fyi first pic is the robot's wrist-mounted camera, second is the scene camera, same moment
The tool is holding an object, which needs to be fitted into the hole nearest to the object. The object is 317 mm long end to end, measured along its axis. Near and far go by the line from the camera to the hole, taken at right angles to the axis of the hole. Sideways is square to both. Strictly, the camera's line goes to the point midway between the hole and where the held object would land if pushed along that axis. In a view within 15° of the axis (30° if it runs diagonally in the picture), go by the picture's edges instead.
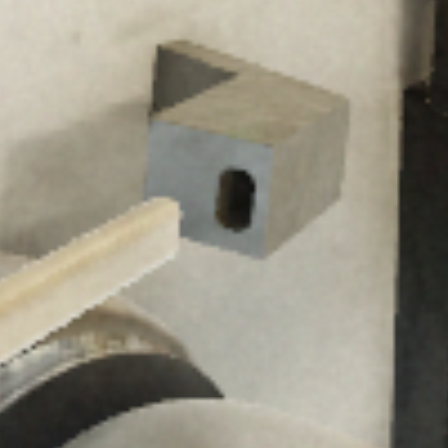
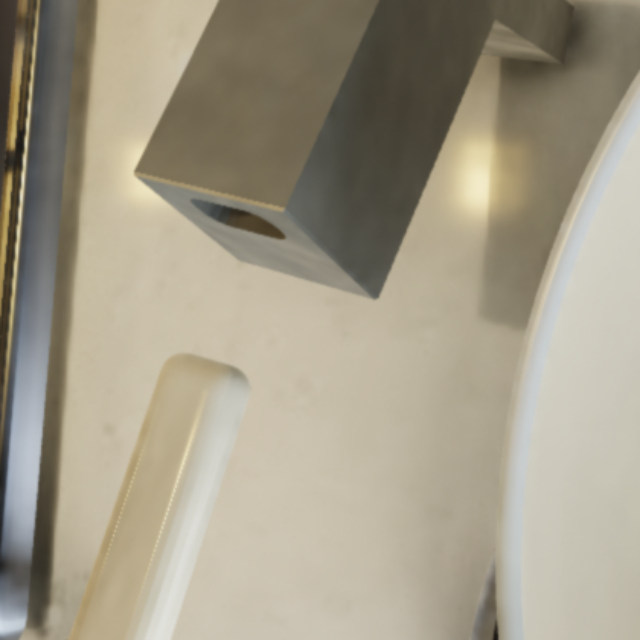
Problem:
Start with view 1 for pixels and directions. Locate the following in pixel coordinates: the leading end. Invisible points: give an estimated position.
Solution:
(170, 223)
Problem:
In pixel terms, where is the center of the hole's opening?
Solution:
(235, 199)
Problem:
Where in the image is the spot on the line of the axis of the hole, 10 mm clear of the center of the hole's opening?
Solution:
(217, 211)
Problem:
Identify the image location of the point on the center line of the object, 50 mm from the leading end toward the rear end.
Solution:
(32, 301)
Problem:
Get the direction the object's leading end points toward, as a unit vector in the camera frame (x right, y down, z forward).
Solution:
[0.56, -0.18, 0.81]
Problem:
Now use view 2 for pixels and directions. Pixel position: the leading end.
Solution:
(212, 359)
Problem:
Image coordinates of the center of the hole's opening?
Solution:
(237, 219)
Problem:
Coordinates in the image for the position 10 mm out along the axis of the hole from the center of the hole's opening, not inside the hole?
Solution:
(210, 276)
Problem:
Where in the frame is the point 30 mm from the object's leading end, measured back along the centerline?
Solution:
(151, 552)
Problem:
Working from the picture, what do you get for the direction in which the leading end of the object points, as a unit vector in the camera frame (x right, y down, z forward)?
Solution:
[0.30, -0.94, 0.17]
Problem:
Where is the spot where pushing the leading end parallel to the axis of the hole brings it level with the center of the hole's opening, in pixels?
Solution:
(266, 239)
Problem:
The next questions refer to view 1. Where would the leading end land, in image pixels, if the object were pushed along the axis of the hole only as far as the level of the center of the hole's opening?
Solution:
(208, 198)
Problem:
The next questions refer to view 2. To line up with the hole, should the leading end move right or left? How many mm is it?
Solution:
left, 5 mm
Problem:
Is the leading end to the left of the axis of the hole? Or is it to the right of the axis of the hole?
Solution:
right
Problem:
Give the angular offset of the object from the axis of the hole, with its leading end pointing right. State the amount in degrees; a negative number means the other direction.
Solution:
-7
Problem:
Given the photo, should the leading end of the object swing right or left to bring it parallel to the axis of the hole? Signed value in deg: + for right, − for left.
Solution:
7
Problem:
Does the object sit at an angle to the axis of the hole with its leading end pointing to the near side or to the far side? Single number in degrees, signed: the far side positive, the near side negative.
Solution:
-3
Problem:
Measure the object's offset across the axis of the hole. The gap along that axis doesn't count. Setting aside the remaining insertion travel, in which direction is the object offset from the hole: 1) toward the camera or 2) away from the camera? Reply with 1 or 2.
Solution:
2
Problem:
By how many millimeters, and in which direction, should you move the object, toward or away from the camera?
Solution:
5 mm toward the camera
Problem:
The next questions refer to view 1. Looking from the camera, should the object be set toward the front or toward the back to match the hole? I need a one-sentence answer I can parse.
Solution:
It should be set toward the front.
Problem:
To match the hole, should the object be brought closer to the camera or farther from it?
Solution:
Closer
